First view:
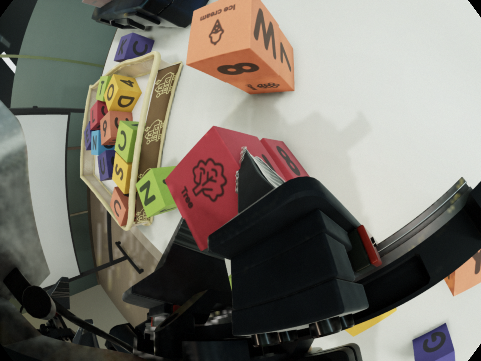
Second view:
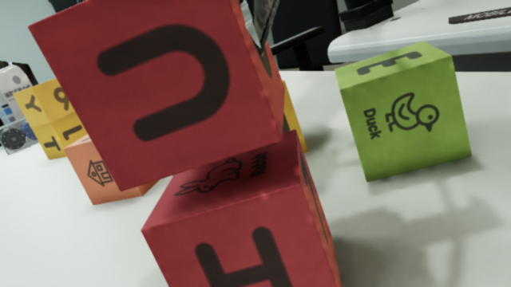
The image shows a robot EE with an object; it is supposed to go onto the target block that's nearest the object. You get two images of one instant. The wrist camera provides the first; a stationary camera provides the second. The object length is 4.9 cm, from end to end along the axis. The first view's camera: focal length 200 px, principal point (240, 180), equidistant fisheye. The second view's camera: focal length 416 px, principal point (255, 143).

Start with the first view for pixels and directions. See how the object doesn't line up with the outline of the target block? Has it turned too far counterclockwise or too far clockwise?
clockwise
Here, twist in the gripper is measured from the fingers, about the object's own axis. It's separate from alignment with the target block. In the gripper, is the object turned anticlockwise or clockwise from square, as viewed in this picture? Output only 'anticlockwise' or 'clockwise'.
clockwise
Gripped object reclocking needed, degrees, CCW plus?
+2°
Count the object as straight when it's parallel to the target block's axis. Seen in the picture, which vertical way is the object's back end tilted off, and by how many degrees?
Up, 3°
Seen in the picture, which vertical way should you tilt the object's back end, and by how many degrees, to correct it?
Down, 3°
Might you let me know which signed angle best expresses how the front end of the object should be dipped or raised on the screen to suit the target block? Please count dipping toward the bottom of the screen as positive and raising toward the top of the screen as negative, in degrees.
-3°
